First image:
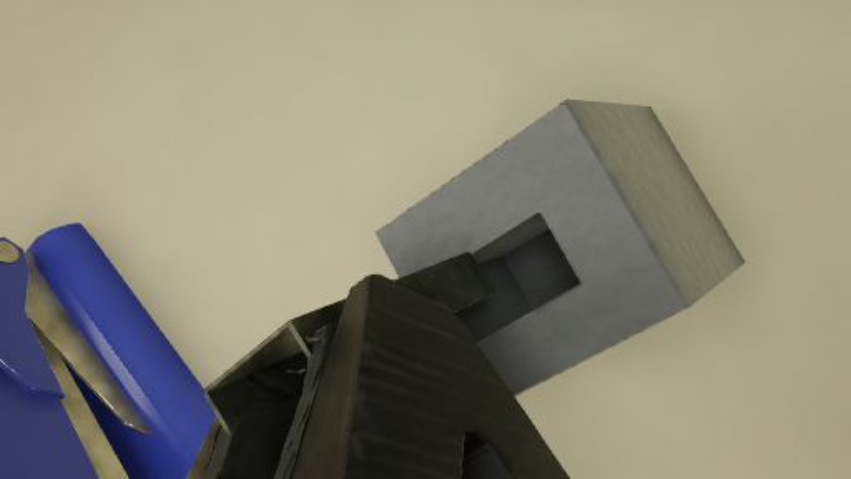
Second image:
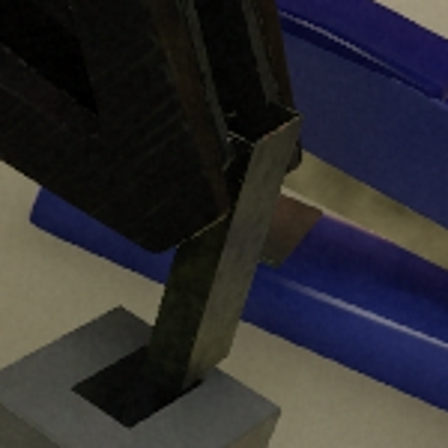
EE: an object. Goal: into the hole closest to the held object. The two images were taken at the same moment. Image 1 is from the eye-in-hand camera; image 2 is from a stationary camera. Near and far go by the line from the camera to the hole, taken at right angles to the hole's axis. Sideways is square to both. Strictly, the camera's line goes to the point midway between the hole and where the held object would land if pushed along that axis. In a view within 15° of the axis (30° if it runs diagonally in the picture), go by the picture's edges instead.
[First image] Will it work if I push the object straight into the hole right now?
No. Tilt the object's rear end 3 degrees toward the top of the picture, pivoting on its leading end. Twist it 4 degrees clockwise, as seen from its rear end. Shift the object 7 mm nearer to the camera. Then slide it straight in.
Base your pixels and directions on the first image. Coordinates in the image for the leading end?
(444, 298)
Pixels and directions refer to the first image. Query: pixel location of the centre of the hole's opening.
(503, 280)
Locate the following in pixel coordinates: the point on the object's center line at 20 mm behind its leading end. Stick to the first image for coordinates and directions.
(352, 341)
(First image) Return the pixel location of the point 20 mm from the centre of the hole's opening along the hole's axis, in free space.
(417, 312)
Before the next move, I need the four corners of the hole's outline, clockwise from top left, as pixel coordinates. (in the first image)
(433, 278), (539, 211), (581, 283), (470, 346)
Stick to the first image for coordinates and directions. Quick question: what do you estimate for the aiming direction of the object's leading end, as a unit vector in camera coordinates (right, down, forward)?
[0.47, -0.15, 0.87]
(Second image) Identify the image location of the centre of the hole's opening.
(137, 385)
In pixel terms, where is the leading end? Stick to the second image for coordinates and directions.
(185, 364)
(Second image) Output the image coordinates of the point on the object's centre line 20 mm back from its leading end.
(226, 226)
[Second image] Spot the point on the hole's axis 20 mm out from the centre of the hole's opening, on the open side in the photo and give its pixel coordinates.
(183, 250)
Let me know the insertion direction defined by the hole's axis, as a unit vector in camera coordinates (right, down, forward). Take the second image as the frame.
[-0.14, 0.81, 0.56]
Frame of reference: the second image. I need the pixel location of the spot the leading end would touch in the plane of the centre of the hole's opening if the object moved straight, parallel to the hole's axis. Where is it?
(182, 372)
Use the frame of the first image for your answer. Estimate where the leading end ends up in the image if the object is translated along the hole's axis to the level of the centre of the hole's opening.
(449, 296)
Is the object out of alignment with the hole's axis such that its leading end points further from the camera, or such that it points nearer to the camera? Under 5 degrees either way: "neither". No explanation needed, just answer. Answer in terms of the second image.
neither
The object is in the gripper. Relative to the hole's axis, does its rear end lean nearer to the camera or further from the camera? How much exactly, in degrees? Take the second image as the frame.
1 degree further
